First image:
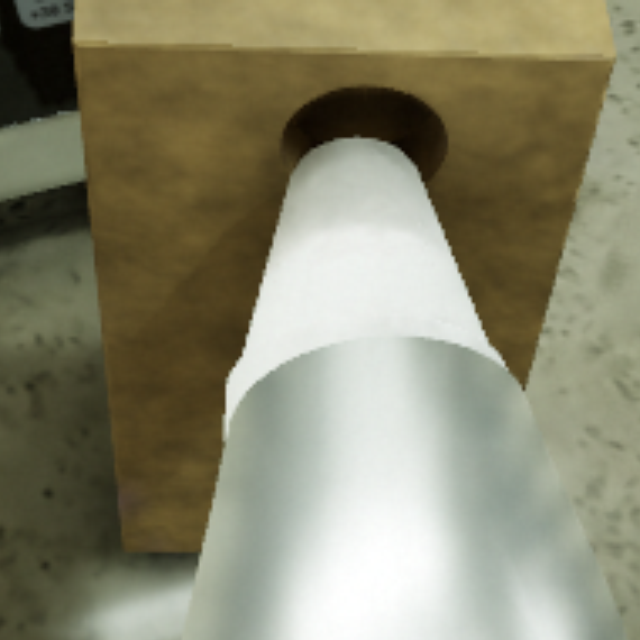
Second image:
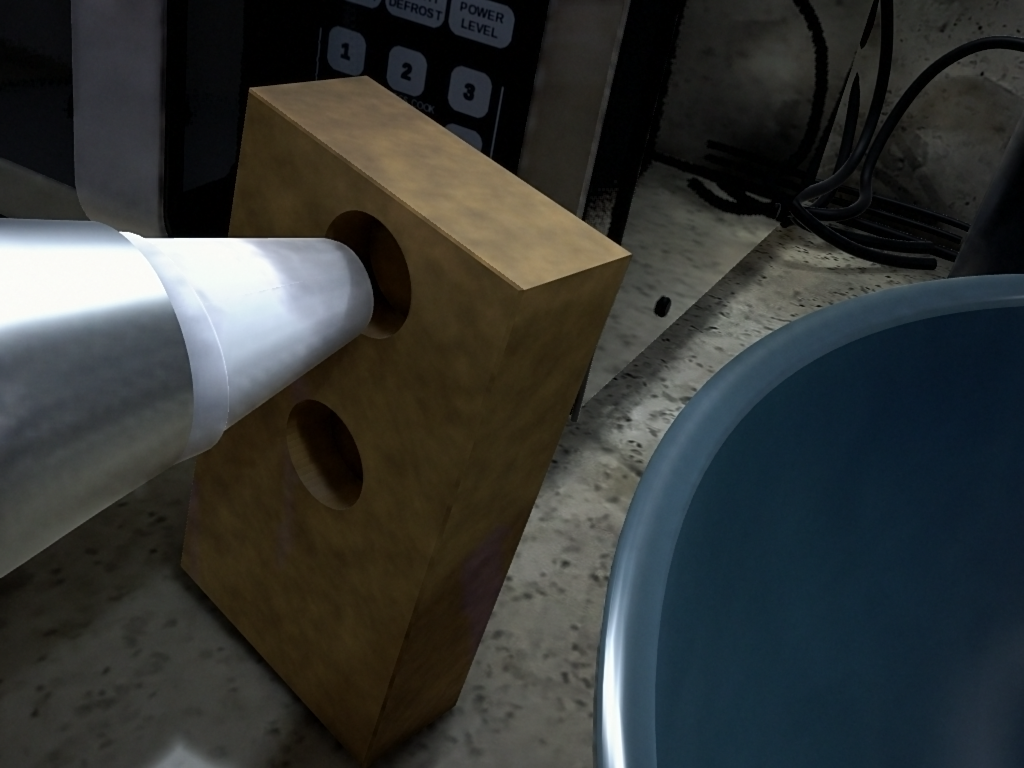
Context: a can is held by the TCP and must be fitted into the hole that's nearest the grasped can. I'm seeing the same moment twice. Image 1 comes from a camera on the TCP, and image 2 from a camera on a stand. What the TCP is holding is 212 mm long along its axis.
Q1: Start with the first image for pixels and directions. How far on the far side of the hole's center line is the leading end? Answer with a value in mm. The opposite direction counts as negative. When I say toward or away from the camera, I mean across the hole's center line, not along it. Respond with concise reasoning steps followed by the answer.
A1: The first image: leading end at [353, 172], hole at [364, 147]
The second image: leading end at [348, 286], hole at [365, 275]
Let g be the gap along the axis, d the offset away from the first image's camera, and s the offset to the right in the first image
s ≈ -1.7 mm
In the first image it looks 3.3 mm out along the axis: 0.7 g + 0.71 d = 3.3
In the second image it looks 1.2 mm across the axis (down is positive): 0.83 d + 0.56 s = 1.2
Solving: g = 2.1 mm, d = 2.6 mm
So: 2.6

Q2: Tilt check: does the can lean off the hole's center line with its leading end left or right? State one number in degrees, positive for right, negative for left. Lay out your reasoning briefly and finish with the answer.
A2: Leading end at [353, 172]
50 mm back along its center line: [376, 468]
If it were straight, that would be at [375, 468]
The difference has a component of 1.1 px right
At about 8.14 px/mm, that's 1.1 / 8.14 = 0.1 mm
Its tail end leans asin(0.1 / 50) = 0° that way
So: 0

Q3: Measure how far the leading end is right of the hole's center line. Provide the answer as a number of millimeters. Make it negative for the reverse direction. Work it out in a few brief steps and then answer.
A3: Leading end at [353, 172], hole at [364, 147]
Gap along the axis ≈ 2.1 mm
Pushed straight in, it lands at [353, 161]
Its miss has a component of 12.4 px left
Scale that way ≈ 7.12 px/mm
Offset = 12.4 / 7.12 = 1.7 mm
So: -1.7

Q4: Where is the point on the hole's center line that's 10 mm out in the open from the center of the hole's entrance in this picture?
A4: [368, 200]

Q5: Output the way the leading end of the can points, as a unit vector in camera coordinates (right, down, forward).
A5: [-0.07, -0.84, 0.54]

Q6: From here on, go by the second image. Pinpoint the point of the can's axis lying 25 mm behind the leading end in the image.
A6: [229, 320]

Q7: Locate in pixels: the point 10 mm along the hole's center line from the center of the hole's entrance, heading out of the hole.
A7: [321, 287]

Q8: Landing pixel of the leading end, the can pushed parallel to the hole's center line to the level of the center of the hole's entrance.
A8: [357, 284]

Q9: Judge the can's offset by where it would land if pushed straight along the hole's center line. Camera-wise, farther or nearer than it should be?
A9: Farther

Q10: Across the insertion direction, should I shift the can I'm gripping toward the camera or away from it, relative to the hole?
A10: I should shift it toward the camera.
